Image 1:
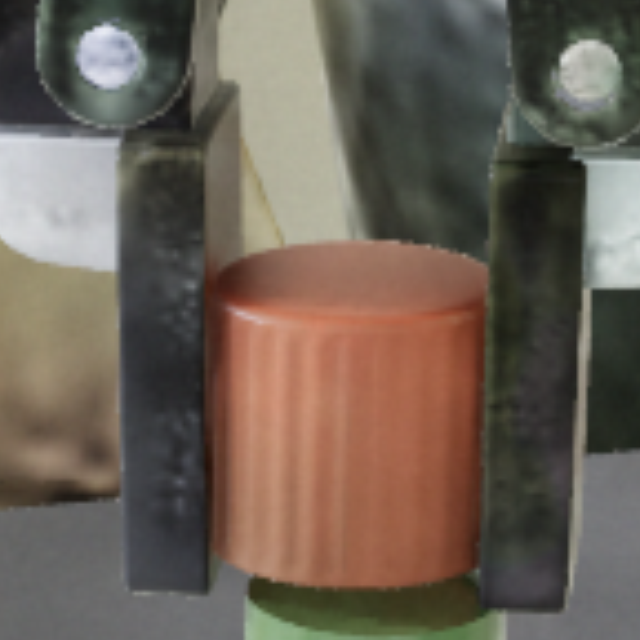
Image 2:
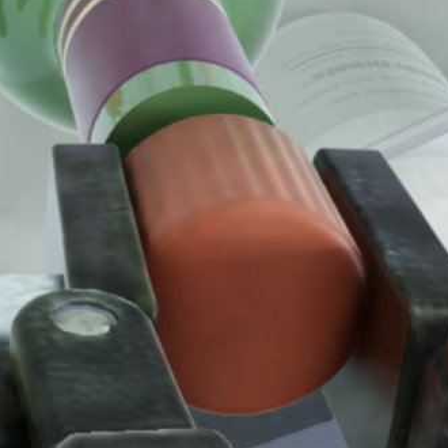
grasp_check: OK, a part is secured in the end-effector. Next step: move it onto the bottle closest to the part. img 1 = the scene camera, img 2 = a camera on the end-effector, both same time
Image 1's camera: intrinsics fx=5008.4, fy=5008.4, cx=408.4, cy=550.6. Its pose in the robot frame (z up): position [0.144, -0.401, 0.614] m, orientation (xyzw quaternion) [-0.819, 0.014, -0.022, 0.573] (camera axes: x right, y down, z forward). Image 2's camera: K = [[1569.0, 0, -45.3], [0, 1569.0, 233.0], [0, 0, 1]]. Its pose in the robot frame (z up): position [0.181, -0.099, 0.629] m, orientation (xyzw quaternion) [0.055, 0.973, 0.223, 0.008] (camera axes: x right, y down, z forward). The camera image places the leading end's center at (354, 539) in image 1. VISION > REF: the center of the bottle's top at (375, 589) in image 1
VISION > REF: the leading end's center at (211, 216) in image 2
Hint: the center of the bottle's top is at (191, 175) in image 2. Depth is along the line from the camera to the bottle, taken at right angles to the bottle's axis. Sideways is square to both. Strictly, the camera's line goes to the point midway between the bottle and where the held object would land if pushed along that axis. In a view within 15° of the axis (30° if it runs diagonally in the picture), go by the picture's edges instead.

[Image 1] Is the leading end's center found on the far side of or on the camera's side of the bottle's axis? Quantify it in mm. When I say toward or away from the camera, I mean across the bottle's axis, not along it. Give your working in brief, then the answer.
Image 1: leading end at (354, 539), bottle at (375, 589)
Image 2: leading end at (211, 216), bottle at (191, 175)
Let g be the gap along the axis, d the offset away from image 1's camera, and s the offset to the right in image 1
s ≈ -1.8 mm
In image 1 it looks 3.9 mm out along the axis: 0.94 g + 0.35 d = 3.9
In image 2 it looks 4.9 mm out along the axis: 0.43 g + 0.86 d - 0.28 s = 4.9
Solving: g = 2.8 mm, d = 3.7 mm
So: far side, 3.7 mm
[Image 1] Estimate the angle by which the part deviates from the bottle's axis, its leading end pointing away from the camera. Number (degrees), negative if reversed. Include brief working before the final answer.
Leading end at (354, 539)
20 mm back along its center line: (358, 300)
If it were straight, that would be at (359, 300)
The difference has a component of 0.5 px away from the camera
At about 3.76 px/mm, that's 0.5 / 3.76 = 0.1 mm
Its rear end leans asin(0.1 / 20) = 0° that way
So: 0
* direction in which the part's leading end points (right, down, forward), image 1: [-0.02, 0.94, 0.34]
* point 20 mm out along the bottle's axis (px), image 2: (221, 258)
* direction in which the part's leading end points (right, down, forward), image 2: [-0.01, -0.44, 0.90]
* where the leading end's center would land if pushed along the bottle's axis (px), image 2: (207, 206)
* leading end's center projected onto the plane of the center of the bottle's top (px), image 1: (354, 572)
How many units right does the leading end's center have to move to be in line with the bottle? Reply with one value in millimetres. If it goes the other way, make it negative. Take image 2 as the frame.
-0.5
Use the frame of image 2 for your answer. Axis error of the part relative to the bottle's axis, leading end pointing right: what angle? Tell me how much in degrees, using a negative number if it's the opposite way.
0
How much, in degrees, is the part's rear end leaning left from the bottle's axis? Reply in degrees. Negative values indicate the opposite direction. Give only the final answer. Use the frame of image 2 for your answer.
0
